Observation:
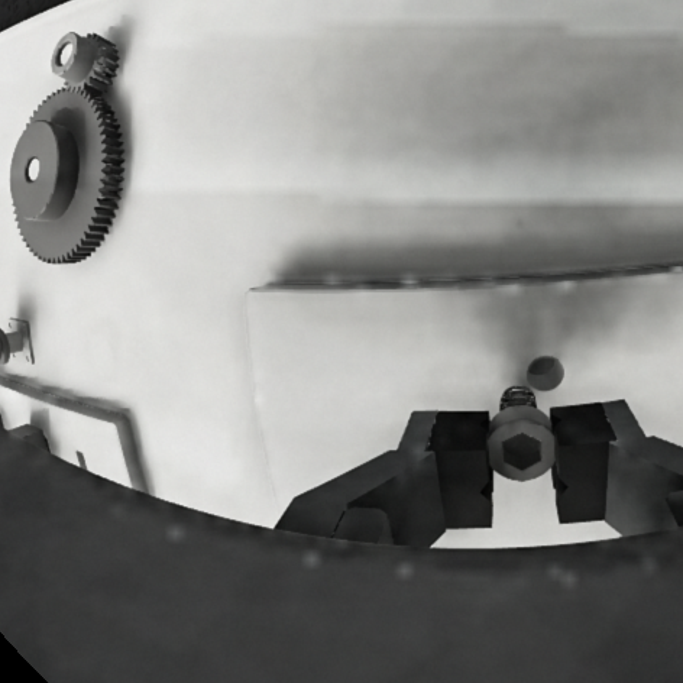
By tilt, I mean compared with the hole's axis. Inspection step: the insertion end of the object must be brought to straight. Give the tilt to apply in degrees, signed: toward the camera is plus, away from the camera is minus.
2°
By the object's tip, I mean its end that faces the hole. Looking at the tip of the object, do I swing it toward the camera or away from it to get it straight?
Toward
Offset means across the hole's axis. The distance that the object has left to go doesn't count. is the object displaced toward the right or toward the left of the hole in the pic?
toward the left
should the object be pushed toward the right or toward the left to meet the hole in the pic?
toward the right
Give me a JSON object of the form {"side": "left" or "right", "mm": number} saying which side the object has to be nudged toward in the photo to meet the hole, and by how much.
{"side": "right", "mm": 8}
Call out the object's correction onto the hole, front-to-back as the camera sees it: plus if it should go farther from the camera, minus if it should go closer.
-3 mm
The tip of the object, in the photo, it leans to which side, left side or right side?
right
